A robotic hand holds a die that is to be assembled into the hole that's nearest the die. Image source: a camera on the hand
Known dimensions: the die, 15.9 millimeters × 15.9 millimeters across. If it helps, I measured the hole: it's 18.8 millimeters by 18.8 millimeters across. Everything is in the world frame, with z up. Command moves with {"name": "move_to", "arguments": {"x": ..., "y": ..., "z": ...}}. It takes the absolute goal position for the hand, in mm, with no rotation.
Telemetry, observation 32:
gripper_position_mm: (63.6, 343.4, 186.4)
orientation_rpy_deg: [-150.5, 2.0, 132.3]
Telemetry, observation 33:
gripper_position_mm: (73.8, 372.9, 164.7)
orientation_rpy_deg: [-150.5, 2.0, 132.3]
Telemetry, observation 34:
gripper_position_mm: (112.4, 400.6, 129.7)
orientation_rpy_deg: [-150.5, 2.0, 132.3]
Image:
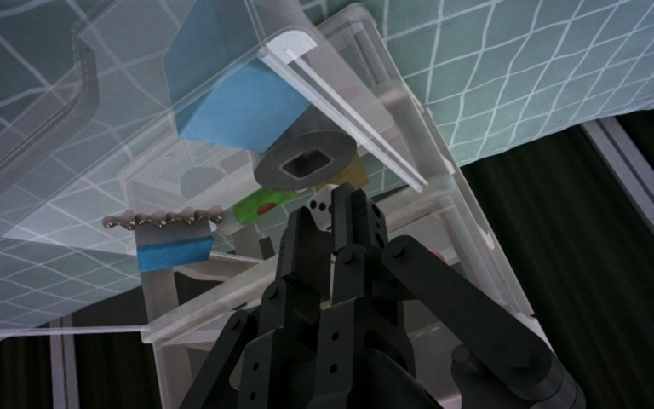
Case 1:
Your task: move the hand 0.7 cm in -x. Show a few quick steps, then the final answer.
Now at (112.4, 400.6, 129.7)
Move by (-7.0, 0.0, 0.0)
x: 112.4 - 7.0 = 105.4
y: 400.6 + 0.0 = 400.6
z: 129.7 + 0.0 = 129.7
So: {"name": "move_to", "arguments": {"x": 105.4, "y": 400.6, "z": 129.7}}
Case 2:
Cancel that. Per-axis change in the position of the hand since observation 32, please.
(48.8, 57.2, -56.7)
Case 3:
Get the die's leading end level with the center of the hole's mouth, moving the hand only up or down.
{"name": "move_to", "arguments": {"x": 112.4, "y": 400.6, "z": 111.9}}
